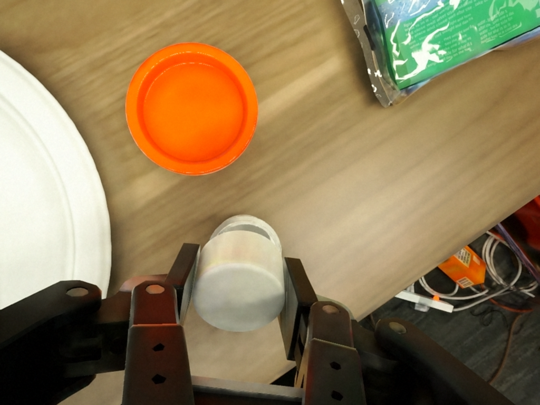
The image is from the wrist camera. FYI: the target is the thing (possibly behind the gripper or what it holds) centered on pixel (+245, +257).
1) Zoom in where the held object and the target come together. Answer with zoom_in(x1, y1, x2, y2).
zoom_in(160, 180, 310, 330)
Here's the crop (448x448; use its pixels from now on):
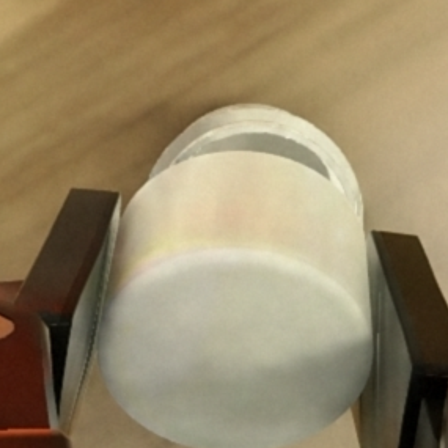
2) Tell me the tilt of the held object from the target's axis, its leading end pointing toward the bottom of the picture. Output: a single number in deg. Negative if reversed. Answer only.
-30.6
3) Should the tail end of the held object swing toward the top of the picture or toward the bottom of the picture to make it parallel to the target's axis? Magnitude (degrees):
Up, 30.6 degrees
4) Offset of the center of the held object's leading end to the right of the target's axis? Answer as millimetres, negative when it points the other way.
-1.8
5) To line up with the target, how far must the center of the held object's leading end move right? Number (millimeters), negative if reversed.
1.8
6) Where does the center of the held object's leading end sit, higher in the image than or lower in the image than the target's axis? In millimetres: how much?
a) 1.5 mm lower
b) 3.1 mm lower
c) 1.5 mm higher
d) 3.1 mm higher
a
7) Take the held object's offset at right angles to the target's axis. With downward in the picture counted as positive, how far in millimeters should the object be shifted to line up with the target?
-1.5 mm
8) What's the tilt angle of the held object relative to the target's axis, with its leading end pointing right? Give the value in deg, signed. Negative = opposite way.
2.3
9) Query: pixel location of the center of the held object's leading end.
[241, 252]
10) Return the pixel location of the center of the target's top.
[254, 231]
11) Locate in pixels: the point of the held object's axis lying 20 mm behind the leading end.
[234, 364]
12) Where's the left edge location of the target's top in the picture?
[145, 232]
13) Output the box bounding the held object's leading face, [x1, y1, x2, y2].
[115, 149, 365, 344]
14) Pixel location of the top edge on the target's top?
[254, 123]
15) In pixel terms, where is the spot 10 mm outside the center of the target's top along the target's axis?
[254, 242]
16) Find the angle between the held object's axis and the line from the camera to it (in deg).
39.9 degrees
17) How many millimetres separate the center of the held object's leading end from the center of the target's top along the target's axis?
Hard to tell from nearly end-on: roughly 0 to 11 mm. A side view would help.
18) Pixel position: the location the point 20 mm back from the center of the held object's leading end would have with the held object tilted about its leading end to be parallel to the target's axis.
[241, 281]
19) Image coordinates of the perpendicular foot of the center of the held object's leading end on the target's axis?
[254, 240]
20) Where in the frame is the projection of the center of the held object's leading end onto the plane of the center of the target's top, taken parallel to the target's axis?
[241, 242]
